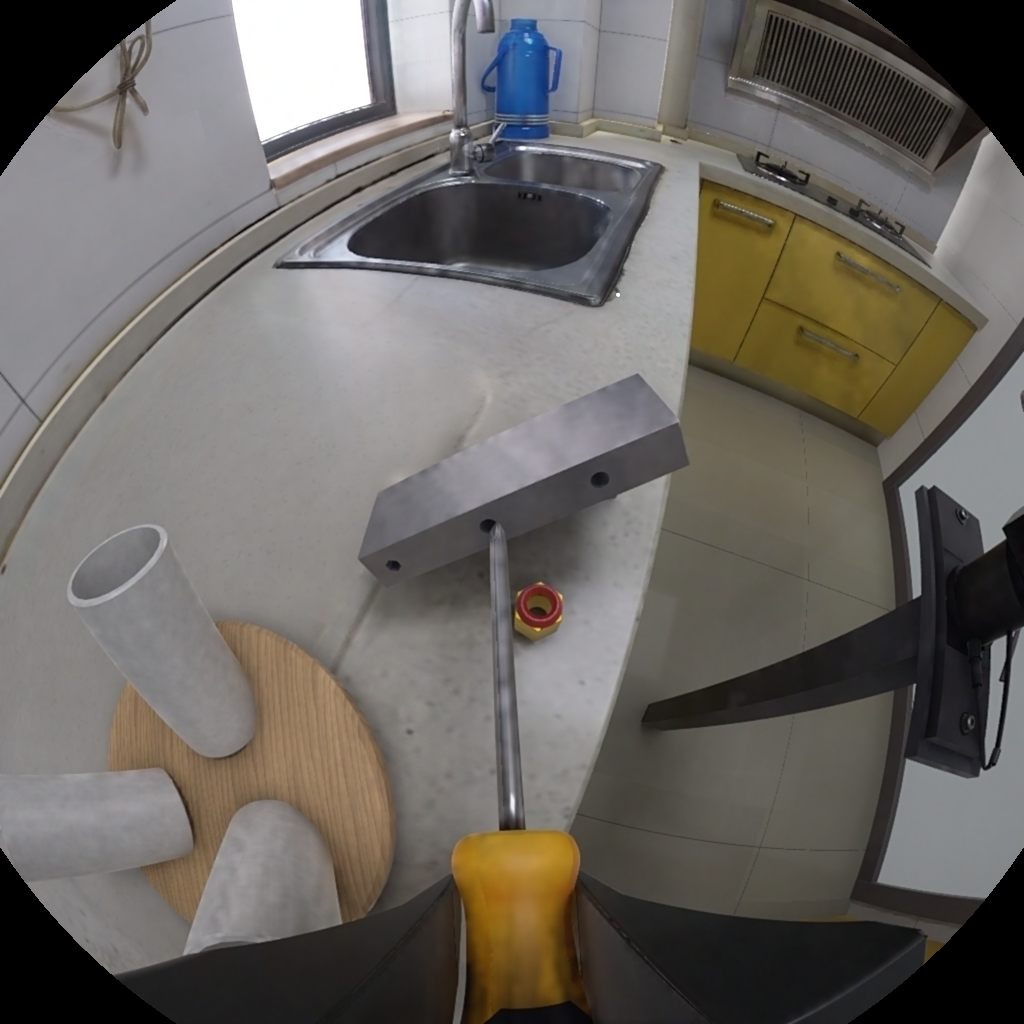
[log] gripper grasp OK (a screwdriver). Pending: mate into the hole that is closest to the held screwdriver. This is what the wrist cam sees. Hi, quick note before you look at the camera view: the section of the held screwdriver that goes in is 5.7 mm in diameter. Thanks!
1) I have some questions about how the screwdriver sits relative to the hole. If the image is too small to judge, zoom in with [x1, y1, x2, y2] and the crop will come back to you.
[430, 470, 540, 580]
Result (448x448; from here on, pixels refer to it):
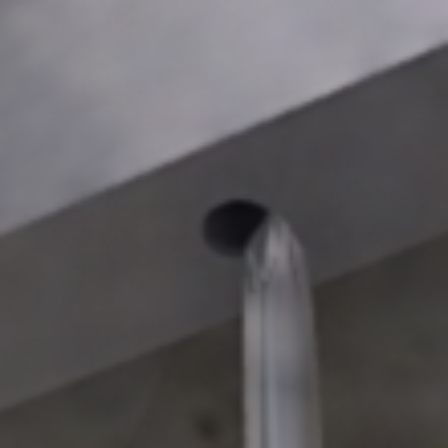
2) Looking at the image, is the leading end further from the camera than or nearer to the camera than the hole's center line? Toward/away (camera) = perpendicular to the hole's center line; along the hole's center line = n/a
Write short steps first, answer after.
Leading end at (274, 217), hole at (239, 229)
Gap along the axis ≈ 4.5 mm
Pushed straight in, it lands at (273, 185)
Its miss has a component of 42.4 px nearer to the camera
Scale that way ≈ 8.5 px/mm
Offset = 42.4 / 8.5 = 5.0 mm
So: Nearer
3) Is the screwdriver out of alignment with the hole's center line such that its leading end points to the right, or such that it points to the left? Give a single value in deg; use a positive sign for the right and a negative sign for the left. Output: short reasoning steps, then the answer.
Leading end at (274, 217)
20 mm back along its center line: (280, 381)
If it were straight, that would be at (282, 379)
The difference has a component of 1.9 px to the left
At about 12.65 px/mm, that's 1.9 / 12.65 = 0.2 mm
Its rear end leans asin(0.2 / 20) = 1° that way, so its leading end points to the right
So: 1
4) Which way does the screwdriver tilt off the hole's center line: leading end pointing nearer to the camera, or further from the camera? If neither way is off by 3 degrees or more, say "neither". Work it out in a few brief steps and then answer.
Leading end at (274, 217)
20 mm back along its center line: (280, 381)
If it were straight, that would be at (282, 379)
The difference has a component of 1.2 px further from the camera
At about 8.87 px/mm, that's 1.2 / 8.87 = 0.1 mm
Its rear end leans asin(0.1 / 20) = 0° that way
So: neither
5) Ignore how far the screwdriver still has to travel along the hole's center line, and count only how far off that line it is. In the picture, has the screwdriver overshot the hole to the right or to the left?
It has overshot to the right.
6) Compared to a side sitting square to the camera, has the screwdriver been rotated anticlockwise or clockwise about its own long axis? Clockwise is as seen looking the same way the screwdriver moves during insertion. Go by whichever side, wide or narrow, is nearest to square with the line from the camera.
Anticlockwise
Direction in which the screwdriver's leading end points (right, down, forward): [-0.05, -0.63, 0.78]
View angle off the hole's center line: 40 degrees
